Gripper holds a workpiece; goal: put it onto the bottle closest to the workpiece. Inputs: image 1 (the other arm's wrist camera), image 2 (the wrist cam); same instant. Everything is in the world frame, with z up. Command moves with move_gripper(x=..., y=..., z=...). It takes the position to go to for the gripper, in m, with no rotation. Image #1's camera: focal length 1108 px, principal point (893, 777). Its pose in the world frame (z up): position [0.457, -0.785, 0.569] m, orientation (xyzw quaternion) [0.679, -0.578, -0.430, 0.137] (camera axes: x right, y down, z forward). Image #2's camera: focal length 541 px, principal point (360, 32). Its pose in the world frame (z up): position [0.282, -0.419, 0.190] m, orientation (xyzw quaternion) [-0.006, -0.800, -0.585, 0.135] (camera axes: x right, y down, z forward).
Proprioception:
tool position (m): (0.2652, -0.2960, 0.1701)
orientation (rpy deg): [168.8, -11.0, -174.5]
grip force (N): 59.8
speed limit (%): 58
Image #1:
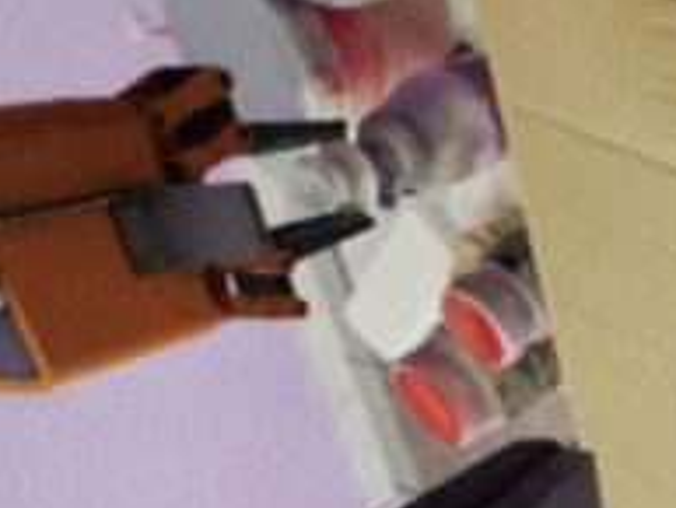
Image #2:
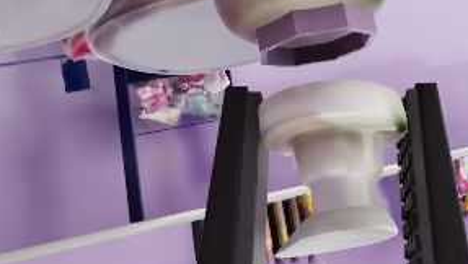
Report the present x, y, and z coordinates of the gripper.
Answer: (0.2652, -0.2960, 0.1701)
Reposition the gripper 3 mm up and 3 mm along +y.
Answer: move_gripper(x=0.2652, y=-0.2930, z=0.1731)
